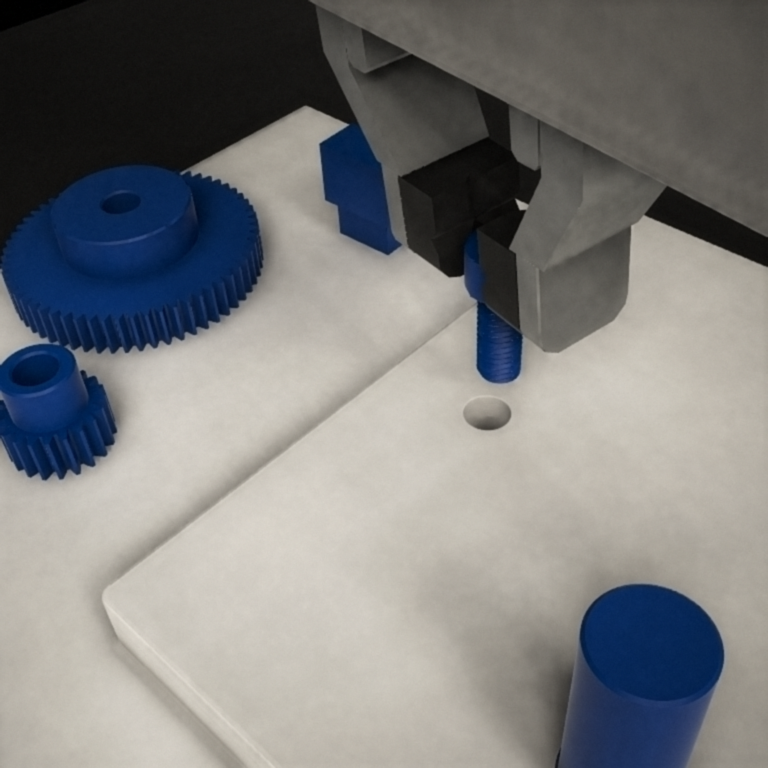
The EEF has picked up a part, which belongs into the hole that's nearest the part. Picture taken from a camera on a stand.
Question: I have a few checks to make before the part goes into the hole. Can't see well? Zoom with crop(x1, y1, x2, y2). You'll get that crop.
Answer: crop(400, 290, 560, 450)
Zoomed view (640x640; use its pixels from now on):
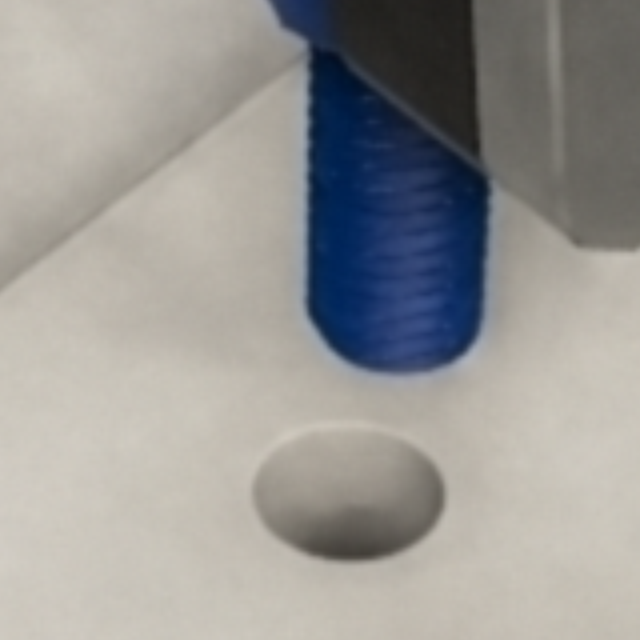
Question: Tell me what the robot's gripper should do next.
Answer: Shift the part 1.8 mm left. Then push it straight in.
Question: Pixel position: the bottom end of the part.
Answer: (394, 313)
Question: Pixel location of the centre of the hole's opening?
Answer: (348, 489)
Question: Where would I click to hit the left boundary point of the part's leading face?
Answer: (305, 310)
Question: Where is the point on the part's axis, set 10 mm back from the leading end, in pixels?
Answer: (400, 152)
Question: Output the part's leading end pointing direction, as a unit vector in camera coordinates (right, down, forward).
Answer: [0.06, 0.70, 0.71]
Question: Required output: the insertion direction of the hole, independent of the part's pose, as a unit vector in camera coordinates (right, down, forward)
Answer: [0.05, 0.72, 0.69]
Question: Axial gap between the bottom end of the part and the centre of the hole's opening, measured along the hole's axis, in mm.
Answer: 11.3 mm
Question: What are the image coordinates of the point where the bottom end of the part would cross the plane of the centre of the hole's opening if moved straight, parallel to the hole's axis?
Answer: (386, 485)
